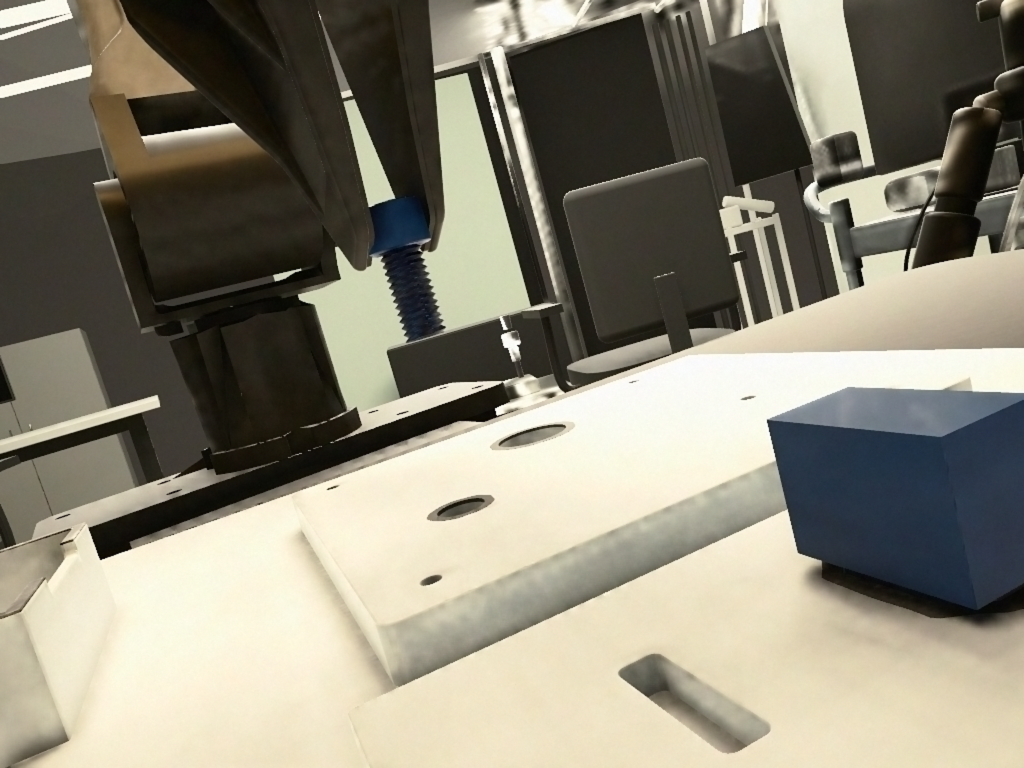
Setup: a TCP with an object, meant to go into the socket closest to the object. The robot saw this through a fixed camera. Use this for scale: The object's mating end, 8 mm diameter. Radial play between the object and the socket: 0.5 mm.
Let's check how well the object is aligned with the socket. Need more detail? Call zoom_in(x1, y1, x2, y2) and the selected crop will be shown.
zoom_in(240, 130, 770, 660)
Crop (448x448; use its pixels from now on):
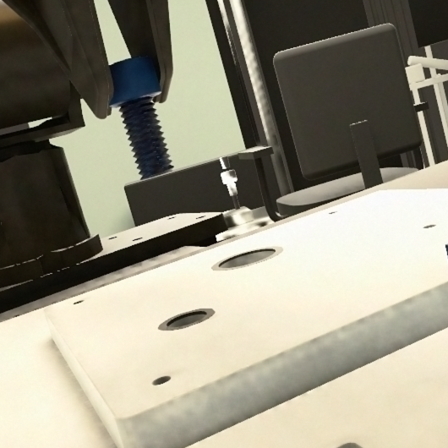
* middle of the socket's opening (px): (186, 319)
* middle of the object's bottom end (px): (157, 175)
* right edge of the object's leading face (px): (175, 169)
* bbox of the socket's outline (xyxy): [166, 311, 206, 327]
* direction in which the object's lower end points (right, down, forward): [0.28, 0.95, 0.11]
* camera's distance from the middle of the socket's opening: 14.5 cm
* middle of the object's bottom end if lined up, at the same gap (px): (145, 179)
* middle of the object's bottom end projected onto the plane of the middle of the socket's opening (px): (196, 308)
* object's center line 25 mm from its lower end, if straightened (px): (125, 64)
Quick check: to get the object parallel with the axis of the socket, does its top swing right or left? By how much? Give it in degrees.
right, 0.9°
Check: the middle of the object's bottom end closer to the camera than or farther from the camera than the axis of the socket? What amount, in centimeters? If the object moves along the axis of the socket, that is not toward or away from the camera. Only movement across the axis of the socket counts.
farther, 0.68 cm
